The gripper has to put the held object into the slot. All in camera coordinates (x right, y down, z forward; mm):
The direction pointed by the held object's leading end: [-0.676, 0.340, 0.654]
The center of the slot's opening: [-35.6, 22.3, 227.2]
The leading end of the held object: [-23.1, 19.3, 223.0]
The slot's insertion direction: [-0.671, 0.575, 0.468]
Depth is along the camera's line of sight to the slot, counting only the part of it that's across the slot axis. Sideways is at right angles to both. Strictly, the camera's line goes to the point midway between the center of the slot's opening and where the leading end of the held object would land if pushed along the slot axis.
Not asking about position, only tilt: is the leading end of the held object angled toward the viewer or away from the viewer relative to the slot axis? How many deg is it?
14.0 degrees away
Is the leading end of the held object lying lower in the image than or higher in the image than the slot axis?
lower
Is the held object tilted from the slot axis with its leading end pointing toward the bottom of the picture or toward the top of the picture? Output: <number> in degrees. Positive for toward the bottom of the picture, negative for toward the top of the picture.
-10.3
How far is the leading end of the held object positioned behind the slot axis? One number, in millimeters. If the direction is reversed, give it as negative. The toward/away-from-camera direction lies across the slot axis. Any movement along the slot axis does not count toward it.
1.6
